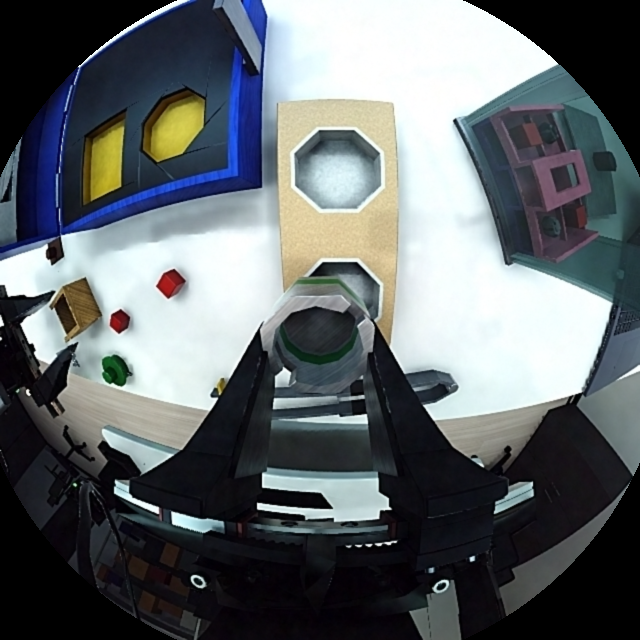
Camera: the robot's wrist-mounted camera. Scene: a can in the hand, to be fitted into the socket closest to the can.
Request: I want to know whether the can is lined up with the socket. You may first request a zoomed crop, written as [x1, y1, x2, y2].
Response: [190, 140, 410, 360]
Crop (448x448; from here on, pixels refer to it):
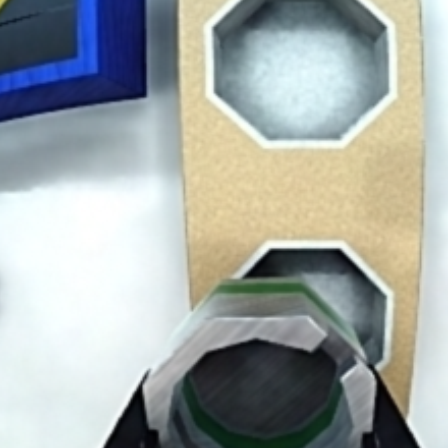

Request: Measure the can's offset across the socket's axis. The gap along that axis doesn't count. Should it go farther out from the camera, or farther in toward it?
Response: Farther in toward the camera, 3 mm.

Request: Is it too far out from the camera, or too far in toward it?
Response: Too far out from the camera, 3 mm.

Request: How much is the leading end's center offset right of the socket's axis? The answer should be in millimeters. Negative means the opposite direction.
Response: -11

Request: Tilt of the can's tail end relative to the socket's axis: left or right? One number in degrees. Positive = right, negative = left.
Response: 0

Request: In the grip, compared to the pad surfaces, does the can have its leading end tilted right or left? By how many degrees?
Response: 0°

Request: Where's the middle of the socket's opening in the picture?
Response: (305, 328)

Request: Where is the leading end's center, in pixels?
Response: (263, 364)

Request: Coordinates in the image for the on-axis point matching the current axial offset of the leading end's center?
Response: (308, 352)

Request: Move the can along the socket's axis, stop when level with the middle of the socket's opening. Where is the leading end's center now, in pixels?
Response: (266, 338)

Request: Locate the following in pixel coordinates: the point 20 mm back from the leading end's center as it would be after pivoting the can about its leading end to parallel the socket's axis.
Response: (260, 402)
